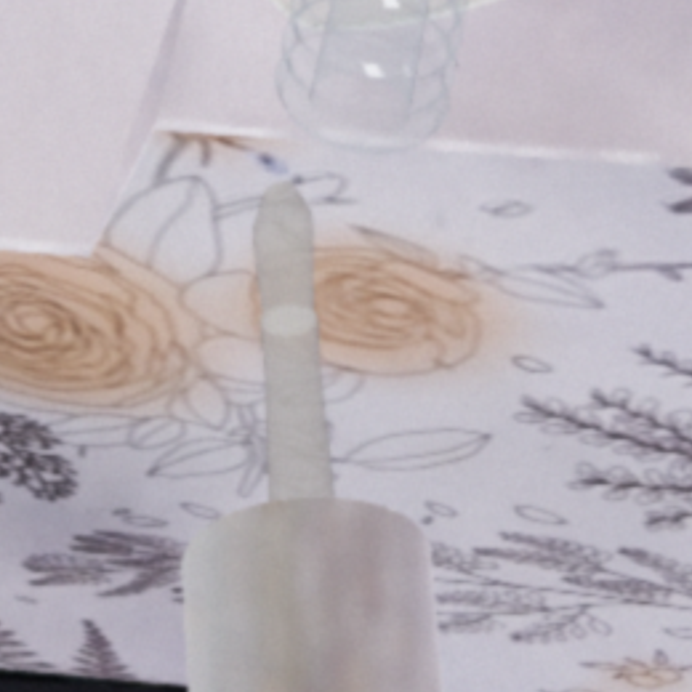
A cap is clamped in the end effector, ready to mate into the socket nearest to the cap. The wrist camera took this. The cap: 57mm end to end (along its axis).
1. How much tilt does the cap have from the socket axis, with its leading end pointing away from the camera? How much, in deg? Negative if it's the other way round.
3

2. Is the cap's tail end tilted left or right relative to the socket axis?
right

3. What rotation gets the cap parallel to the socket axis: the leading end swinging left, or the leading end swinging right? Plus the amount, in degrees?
13 degrees right

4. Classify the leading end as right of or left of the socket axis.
left

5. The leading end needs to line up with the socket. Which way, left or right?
right

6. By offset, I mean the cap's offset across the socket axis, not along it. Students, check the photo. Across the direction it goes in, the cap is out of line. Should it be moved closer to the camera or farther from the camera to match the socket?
Closer

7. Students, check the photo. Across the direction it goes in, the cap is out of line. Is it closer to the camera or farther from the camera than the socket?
Farther
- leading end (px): [279, 190]
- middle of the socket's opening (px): [359, 106]
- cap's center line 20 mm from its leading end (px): [298, 456]
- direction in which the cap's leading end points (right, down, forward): [-0.08, -0.93, 0.35]
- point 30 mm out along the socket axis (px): [277, 515]
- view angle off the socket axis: 54 degrees
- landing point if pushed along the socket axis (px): [291, 136]
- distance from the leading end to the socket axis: 6.3 mm
